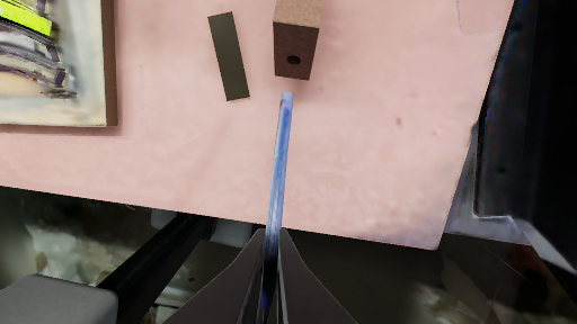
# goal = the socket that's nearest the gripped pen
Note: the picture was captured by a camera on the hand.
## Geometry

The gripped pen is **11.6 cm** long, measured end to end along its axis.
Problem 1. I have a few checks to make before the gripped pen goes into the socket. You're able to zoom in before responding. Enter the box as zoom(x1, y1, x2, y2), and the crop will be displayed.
zoom(210, 20, 350, 160)
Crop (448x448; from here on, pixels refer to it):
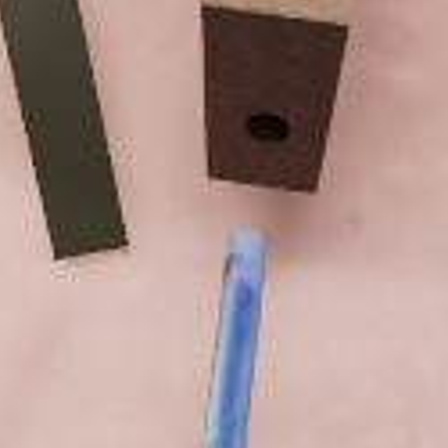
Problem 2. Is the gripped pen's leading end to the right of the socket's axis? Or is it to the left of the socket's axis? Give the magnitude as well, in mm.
left, 0.4 mm
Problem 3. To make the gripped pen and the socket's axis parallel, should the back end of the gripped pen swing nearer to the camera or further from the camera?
further
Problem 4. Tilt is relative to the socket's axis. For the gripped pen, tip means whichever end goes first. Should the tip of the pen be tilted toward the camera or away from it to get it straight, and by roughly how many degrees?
Toward the camera, 4°
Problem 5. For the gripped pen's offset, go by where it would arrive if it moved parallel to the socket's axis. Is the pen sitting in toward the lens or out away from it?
out
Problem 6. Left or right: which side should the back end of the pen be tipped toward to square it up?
Left
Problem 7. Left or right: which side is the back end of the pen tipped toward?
Right
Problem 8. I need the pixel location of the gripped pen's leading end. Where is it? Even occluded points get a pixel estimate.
(246, 241)
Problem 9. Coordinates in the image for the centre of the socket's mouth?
(267, 128)
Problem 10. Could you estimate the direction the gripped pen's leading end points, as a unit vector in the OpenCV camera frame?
[0.08, -0.94, 0.34]
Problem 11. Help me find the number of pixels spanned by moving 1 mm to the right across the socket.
5.3
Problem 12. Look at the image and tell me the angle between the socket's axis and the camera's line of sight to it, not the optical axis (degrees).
52 deg
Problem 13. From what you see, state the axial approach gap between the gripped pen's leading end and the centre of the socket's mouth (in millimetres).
22.4 mm
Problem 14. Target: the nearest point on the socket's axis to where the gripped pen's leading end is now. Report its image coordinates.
(250, 233)
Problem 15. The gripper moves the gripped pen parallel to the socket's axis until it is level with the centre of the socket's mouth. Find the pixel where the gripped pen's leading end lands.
(263, 138)
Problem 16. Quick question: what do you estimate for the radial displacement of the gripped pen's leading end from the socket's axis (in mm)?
3.1 mm
